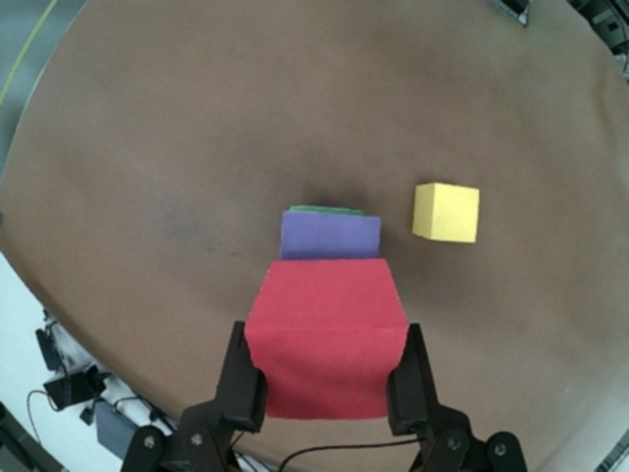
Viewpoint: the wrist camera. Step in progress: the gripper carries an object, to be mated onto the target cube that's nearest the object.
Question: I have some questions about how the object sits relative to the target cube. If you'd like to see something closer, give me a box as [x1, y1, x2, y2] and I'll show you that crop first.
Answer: [190, 120, 510, 440]
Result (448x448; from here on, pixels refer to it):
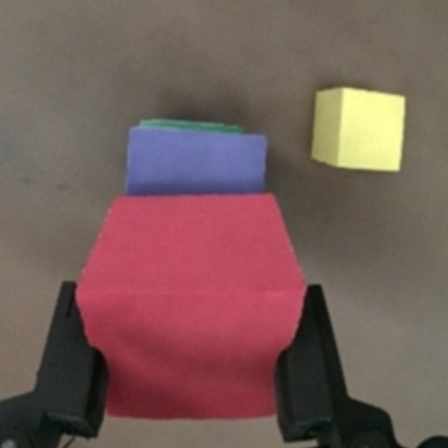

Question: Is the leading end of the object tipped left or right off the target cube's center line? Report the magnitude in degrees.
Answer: 7° right

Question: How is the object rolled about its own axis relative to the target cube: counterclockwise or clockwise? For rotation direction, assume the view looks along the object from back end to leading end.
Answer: counterclockwise

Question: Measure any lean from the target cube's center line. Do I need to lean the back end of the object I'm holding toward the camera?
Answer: Yes.

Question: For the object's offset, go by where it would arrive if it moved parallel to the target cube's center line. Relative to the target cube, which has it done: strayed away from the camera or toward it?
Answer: away

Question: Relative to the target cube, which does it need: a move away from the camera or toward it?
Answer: toward
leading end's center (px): (194, 257)
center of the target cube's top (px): (194, 201)
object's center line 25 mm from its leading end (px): (193, 297)
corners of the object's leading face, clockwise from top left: (115, 193), (273, 192), (260, 307), (129, 307)
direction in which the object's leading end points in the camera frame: [0.06, -0.38, 0.92]
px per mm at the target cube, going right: 2.4
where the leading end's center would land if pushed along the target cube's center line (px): (193, 249)
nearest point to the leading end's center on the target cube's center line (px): (195, 206)
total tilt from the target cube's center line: 16°
